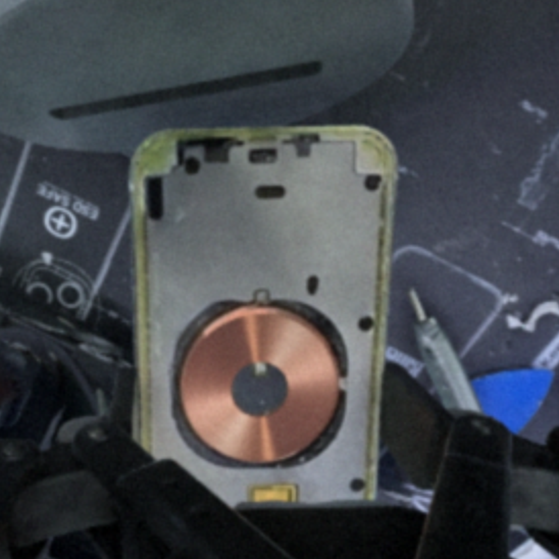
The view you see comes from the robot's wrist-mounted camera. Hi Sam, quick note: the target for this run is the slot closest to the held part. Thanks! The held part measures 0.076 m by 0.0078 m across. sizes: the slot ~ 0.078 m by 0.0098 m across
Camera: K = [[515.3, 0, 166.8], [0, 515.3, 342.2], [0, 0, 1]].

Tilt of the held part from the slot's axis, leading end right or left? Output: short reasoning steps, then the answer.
Leading end at [263, 128]
50 mm back along its center line: [259, 305]
If it were straight, that would be at [278, 305]
The difference has a component of 18.1 px left
At about 3.46 px/mm, that's 18.1 / 3.46 = 5.2 mm
Its rear end leans asin(5.2 / 50) = 6° that way, so its leading end points right
Final answer: Right
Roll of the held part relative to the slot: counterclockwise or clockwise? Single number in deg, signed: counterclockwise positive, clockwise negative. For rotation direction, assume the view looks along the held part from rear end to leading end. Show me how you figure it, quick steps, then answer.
Across its leading end, its midline runs from [154, 130] to [373, 125]
Matched to the slot, that would run from [156, 133] to [378, 122]
So it's rolled about 9° clockwise
Final answer: -9
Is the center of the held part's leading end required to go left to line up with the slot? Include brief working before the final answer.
Leading end at [263, 128], slot at [180, 92]
Gap along the axis ≈ 12.9 mm
Pushed straight in, it lands at [259, 80]
Its miss has a component of 79.8 px right
Scale that way ≈ 3.61 px/mm
Offset = 79.8 / 3.61 = 22.1 mm
Final answer: Yes
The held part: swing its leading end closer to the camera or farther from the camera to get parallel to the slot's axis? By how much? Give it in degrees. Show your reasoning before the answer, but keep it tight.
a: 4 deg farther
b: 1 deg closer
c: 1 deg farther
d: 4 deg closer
If it were straight, the held part would be seen about 75° from end-on
It's seen about 79° from end-on
Its rear end leans 79 - 75 = 4° farther from the camera, so its leading end points closer to the camera
Final answer: a
